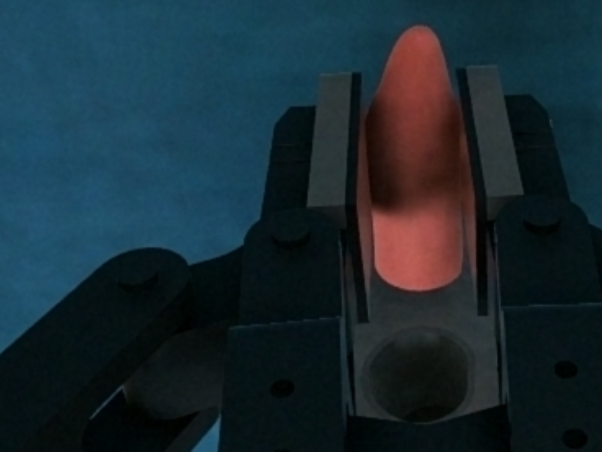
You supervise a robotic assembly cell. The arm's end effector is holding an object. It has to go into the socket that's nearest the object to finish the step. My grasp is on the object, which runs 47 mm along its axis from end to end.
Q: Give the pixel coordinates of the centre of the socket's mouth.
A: (419, 376)
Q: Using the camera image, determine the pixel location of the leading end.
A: (419, 260)
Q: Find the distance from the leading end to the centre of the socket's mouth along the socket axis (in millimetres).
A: 19 mm
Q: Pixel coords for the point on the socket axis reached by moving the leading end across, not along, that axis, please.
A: (408, 319)
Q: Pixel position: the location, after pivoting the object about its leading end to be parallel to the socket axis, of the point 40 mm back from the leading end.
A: (392, 100)
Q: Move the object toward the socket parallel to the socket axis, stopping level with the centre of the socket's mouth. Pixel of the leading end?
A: (430, 319)
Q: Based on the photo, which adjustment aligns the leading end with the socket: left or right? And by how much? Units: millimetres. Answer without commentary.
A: left, 4 mm
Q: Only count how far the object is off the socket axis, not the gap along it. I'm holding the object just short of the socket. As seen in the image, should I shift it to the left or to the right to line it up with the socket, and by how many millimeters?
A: To the left, 4 mm
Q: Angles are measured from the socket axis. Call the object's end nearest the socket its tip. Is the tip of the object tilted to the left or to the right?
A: The tip is tilted to the left.
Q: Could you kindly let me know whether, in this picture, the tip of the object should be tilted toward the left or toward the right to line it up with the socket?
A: The tip should be tilted toward the right.
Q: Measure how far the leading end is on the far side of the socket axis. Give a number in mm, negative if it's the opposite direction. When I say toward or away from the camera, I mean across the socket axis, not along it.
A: 12
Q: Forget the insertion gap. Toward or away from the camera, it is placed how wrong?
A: Too far away from the camera
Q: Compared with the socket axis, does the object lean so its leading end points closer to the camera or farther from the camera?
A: closer
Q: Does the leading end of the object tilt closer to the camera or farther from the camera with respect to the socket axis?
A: closer
